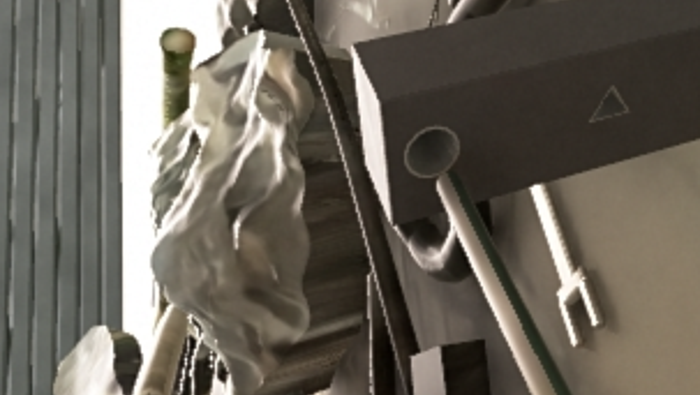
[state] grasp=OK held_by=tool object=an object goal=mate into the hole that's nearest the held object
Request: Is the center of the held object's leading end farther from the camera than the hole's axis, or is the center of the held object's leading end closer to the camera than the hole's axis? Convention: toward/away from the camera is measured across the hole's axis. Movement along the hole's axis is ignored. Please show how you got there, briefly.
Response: Leading end at (447, 180), hole at (432, 152)
Gap along the axis ≈ 2.5 mm
Pushed straight in, it lands at (442, 170)
Its miss has a component of 20.9 px farther from the camera
Scale that way ≈ 4.77 px/mm
Offset = 20.9 / 4.77 = 4.4 mm
Answer: farther
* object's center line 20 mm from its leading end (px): (496, 274)
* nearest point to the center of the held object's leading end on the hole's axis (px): (437, 162)
